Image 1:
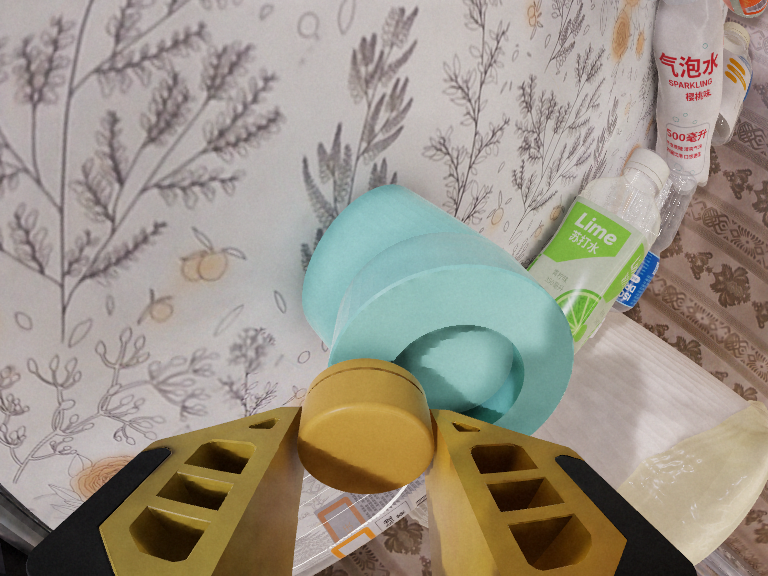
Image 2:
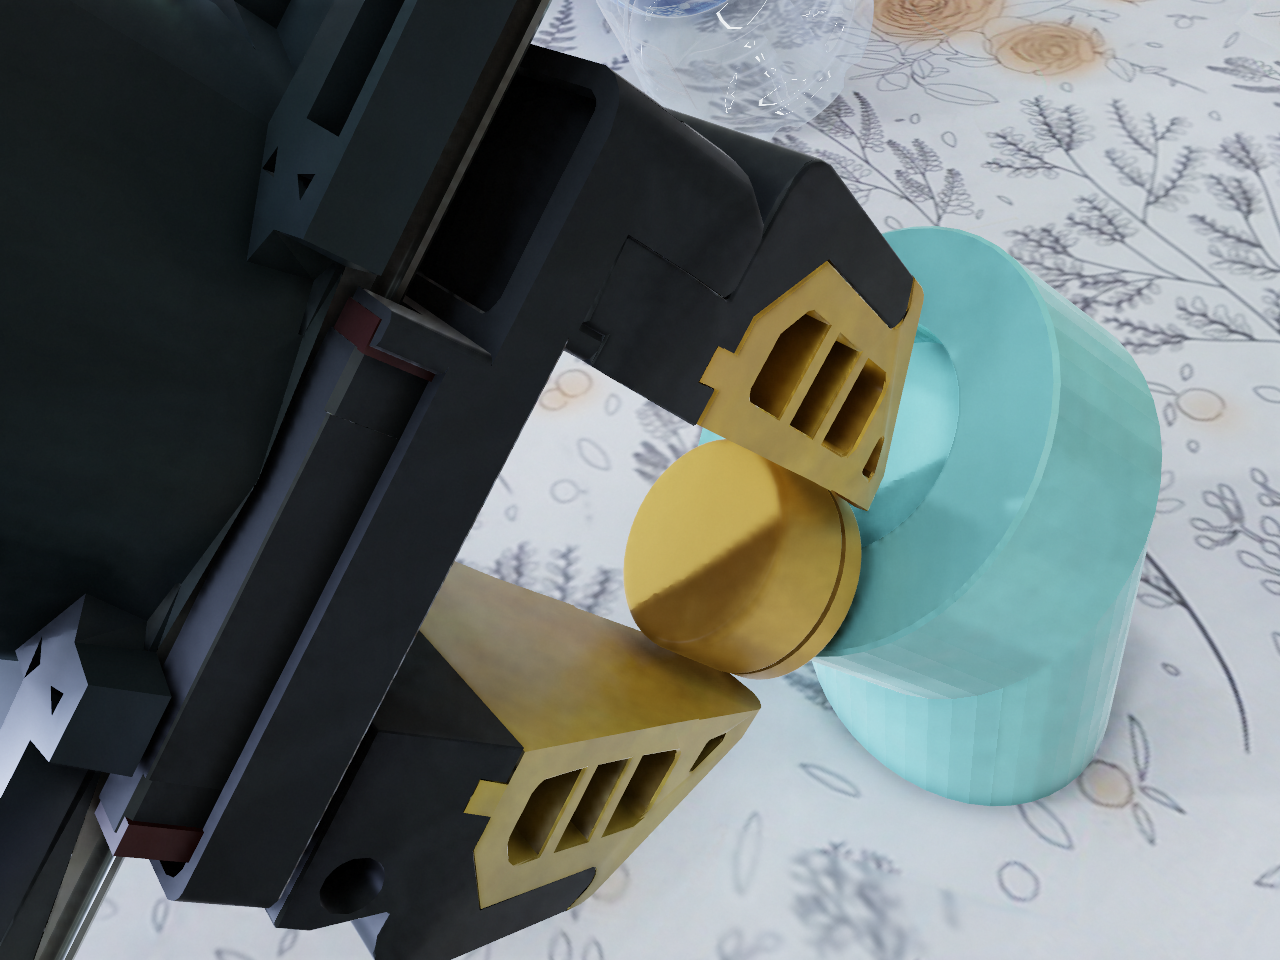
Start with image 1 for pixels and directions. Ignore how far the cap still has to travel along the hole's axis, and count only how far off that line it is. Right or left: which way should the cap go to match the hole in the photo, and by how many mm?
Right, 23 mm
